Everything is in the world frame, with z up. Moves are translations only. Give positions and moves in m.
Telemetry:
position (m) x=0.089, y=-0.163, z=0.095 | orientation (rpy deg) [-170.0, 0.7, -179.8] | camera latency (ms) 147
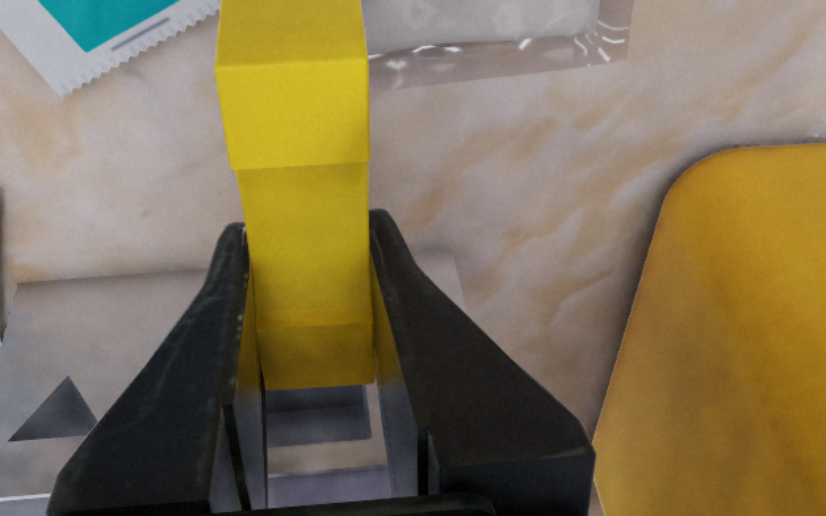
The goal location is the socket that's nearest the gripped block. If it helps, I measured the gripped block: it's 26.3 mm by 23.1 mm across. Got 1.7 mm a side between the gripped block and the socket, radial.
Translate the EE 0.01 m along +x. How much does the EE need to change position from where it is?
x=0.010, y=0.000, z=0.000
